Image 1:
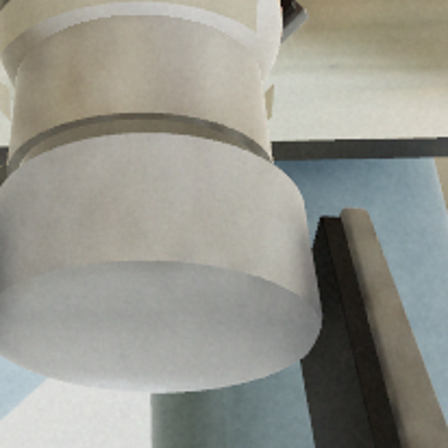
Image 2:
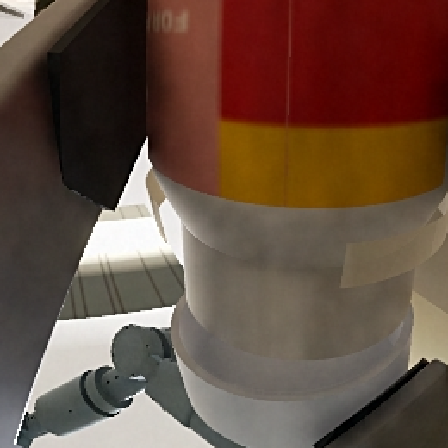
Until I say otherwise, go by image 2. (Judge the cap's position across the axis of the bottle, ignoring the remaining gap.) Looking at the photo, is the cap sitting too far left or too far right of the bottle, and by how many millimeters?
Too far left, 1.5 mm

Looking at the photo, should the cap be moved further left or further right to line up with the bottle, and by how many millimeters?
Further right, 1.5 mm

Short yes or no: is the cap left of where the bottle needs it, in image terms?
Yes

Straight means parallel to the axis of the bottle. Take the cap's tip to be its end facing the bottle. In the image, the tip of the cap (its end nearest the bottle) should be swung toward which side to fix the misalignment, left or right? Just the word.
right

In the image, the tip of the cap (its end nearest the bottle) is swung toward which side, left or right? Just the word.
left

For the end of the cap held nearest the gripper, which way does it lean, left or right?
right

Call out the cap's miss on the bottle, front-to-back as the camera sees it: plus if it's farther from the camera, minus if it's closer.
+0.7 mm

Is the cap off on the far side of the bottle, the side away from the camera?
Yes

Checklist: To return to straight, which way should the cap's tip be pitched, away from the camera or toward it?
The tip should be pitched 3° away from the camera.

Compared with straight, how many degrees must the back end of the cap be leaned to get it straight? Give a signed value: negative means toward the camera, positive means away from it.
-3°
